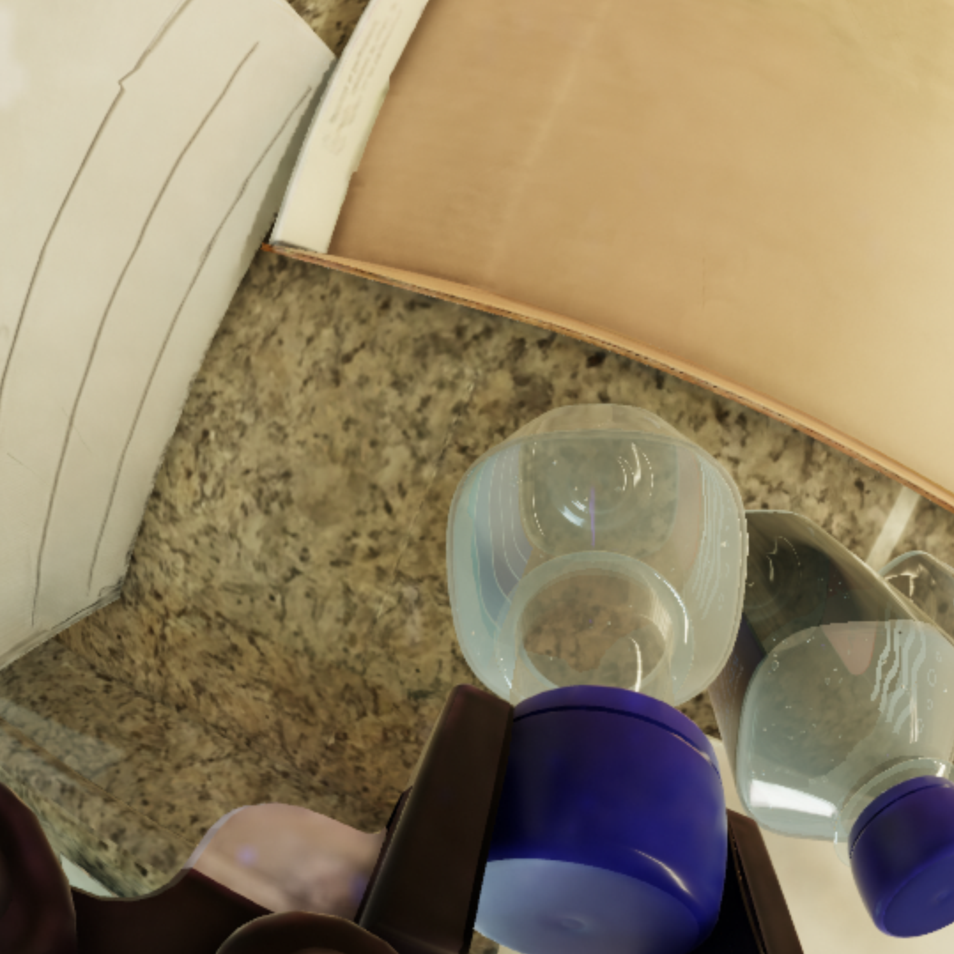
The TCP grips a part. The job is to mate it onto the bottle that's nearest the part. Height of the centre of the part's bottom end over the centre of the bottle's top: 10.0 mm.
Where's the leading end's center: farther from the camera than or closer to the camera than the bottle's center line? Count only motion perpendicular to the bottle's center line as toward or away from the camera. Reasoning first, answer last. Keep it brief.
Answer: Leading end at (603, 766), bottle at (591, 708)
Gap along the axis ≈ 10.0 mm
Pushed straight on, it lands at (604, 722)
Its miss has a component of 13.2 px farther from the camera
Scale that way ≈ 6.07 px/mm
Offset = 13.2 / 6.07 = 2.2 mm
Final answer: farther
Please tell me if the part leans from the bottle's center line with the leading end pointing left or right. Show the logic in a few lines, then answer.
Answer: Leading end at (603, 766)
20 mm back along its center line: (574, 909)
If it were straight, that would be at (600, 890)
The difference has a component of 25.4 px left
At about 10.06 px/mm, that's 25.4 / 10.06 = 2.5 mm
Its back end leans asin(2.5 / 20) = 7° that way, so its leading end points right
Final answer: right
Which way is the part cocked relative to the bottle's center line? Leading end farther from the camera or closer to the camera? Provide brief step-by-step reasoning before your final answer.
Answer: If it were straight, the part would be seen about 38° from end-on
It's seen about 50° from end-on
Its back end leans 50 - 38 = 12° farther from the camera, so its leading end points closer to the camera
Final answer: closer
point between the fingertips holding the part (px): (580, 806)
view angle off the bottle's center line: 32 degrees
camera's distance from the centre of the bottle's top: 8.0 cm
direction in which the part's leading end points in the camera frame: [0.20, -0.56, 0.80]
